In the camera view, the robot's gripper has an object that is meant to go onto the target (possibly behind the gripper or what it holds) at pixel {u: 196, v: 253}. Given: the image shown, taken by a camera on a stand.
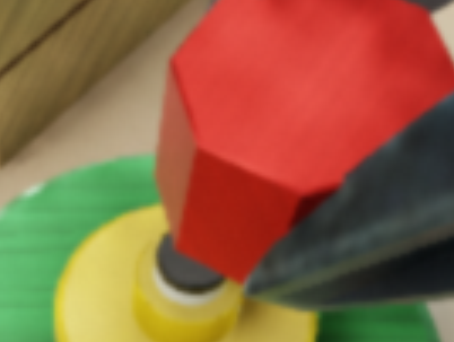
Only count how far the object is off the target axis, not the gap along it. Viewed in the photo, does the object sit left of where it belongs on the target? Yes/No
No
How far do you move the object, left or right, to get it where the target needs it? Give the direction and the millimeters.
5 mm left
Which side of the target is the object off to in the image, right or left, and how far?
Right, 5 mm
